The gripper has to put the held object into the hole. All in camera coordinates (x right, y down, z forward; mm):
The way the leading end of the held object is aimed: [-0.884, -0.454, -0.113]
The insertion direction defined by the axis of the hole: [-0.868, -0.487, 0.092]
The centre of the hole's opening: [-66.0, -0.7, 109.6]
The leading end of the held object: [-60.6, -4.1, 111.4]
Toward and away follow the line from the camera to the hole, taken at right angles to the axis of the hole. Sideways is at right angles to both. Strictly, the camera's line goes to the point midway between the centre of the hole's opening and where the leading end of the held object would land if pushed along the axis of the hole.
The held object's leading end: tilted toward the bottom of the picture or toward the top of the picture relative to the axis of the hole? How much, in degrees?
Down, 5°
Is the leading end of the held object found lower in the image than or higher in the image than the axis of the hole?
Higher
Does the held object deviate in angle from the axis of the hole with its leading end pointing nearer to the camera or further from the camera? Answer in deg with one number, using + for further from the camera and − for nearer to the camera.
-11
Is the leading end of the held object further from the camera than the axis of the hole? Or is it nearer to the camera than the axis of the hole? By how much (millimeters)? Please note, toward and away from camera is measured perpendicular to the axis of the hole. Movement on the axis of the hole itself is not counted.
Further, 0.5 mm
